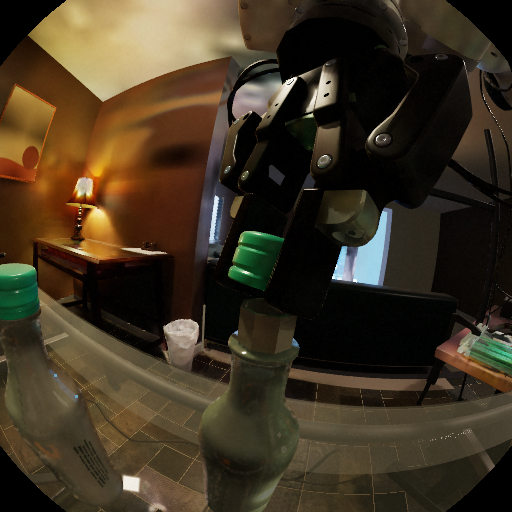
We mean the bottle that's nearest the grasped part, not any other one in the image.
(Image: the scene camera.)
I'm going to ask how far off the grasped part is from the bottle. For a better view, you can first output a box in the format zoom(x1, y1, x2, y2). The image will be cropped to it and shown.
zoom(180, 200, 320, 340)
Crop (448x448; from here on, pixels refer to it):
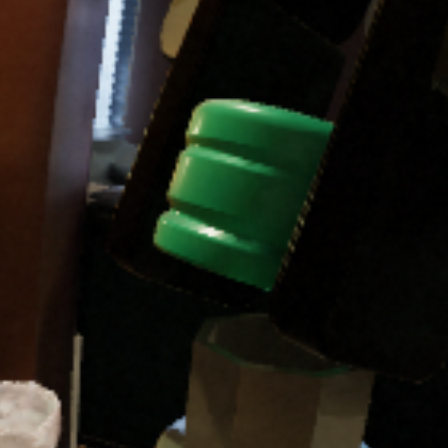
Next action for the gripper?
Tilt the grasped part's top 10 deg left and 9 deg closer to the camera, pivoting on its bottom. Move the grasped part 0.3 cm right and 0.2 cm closer to the camera. Then guide it straight on.
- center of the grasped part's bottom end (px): (264, 277)
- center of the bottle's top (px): (287, 341)
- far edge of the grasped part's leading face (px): (265, 268)
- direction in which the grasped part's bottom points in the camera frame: [-0.29, 0.96, -0.04]
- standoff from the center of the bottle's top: 0.7 cm
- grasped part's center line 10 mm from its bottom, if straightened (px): (276, 187)
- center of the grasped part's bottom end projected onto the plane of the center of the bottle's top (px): (257, 332)
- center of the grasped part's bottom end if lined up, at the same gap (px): (295, 285)
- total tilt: 13 deg
